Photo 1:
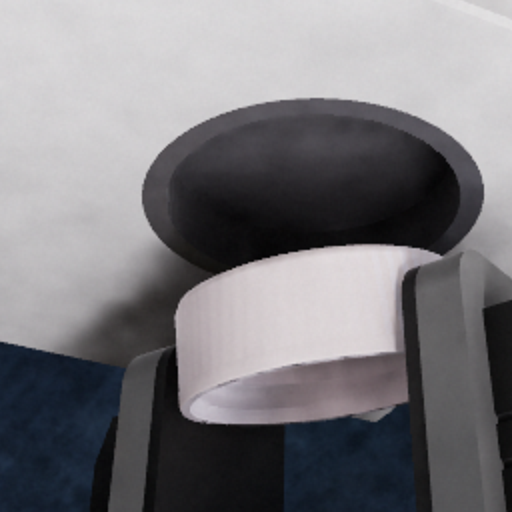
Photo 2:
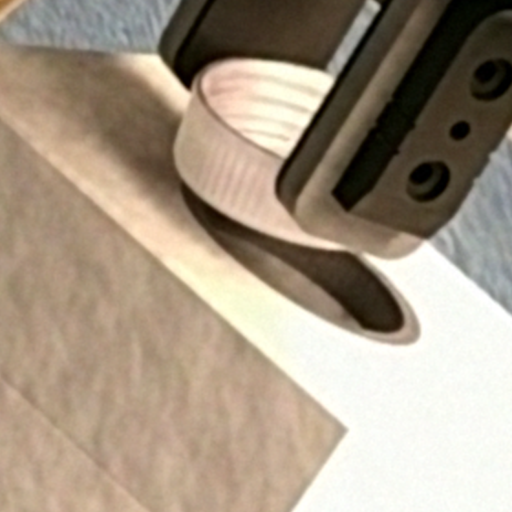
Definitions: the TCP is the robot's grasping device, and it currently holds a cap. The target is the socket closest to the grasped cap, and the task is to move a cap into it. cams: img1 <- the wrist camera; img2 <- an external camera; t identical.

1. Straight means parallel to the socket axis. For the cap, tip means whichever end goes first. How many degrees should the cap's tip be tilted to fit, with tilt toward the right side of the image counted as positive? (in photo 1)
7°
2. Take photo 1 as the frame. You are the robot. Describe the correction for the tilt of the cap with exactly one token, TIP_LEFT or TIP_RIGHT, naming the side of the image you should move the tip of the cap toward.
TIP_RIGHT
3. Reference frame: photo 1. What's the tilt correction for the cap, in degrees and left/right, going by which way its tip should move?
7° right
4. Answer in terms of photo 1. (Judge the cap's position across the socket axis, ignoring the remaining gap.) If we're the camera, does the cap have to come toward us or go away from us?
toward us
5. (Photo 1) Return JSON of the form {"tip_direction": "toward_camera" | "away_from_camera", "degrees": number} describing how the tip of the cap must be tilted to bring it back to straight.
{"tip_direction": "away_from_camera", "degrees": 13}
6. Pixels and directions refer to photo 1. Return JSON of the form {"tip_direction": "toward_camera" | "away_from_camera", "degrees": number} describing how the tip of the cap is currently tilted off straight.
{"tip_direction": "toward_camera", "degrees": 13}
